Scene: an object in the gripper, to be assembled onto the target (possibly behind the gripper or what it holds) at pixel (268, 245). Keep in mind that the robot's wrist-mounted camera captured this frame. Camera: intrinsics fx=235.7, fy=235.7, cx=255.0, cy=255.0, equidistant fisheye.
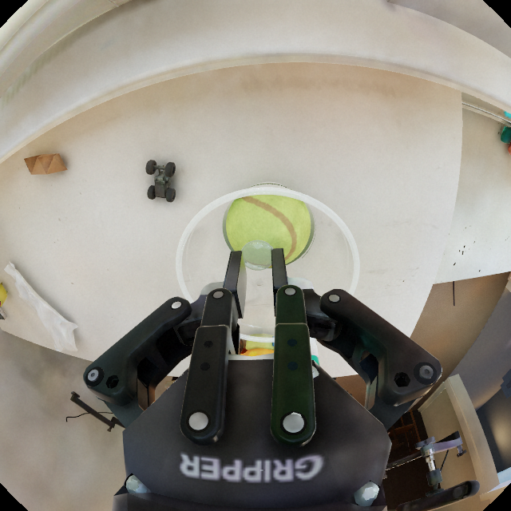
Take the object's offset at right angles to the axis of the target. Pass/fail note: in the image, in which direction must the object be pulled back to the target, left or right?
Right

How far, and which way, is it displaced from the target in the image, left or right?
6.1 mm left
